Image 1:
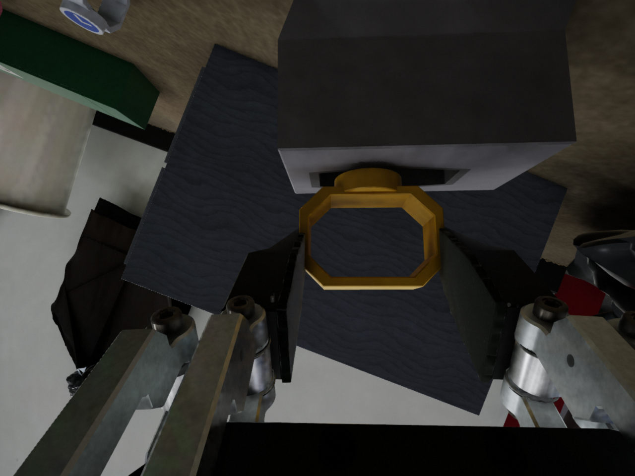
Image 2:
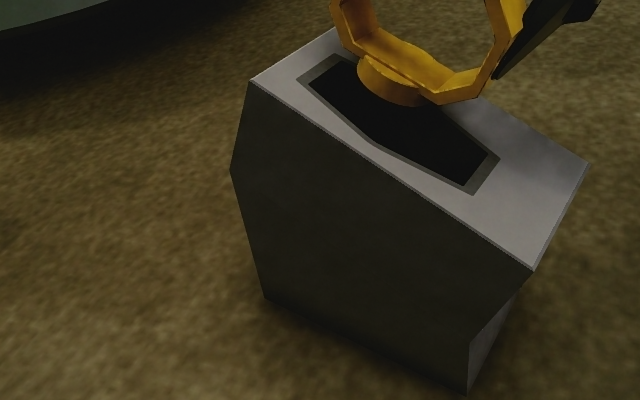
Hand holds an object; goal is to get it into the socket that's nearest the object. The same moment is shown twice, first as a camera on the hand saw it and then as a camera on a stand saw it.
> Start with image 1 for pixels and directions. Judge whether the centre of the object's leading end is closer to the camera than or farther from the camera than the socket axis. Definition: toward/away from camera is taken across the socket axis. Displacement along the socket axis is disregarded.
closer

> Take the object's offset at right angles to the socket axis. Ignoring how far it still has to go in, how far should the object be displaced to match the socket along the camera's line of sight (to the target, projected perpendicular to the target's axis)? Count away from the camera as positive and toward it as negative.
+11.0 mm

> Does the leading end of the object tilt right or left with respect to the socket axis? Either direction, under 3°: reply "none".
none

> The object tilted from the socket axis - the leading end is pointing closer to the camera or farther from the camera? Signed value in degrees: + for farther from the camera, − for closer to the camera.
4

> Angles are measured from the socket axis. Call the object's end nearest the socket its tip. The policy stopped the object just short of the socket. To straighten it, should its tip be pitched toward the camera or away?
Its tip should be pitched toward the camera.

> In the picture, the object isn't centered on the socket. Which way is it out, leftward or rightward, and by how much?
Leftward, 6.6 mm

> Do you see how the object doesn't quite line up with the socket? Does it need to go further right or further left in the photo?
It needs to go further right.

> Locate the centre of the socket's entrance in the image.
(385, 179)

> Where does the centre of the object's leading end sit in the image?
(367, 180)

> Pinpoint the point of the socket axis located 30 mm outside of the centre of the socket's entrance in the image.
(388, 255)

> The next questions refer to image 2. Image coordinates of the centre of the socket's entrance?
(398, 119)

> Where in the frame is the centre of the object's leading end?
(395, 81)

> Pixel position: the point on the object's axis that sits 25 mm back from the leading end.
(430, 4)

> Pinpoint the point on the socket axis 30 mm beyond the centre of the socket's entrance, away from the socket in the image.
(440, 28)

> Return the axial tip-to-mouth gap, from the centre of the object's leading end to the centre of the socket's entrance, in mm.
3.2 mm

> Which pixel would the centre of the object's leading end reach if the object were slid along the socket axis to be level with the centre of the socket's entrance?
(391, 90)

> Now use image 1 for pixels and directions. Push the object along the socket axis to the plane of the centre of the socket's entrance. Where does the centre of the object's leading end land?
(367, 171)

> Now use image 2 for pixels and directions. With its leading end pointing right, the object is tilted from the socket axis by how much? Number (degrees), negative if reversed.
0

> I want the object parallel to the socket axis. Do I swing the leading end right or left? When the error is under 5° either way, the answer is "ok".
ok
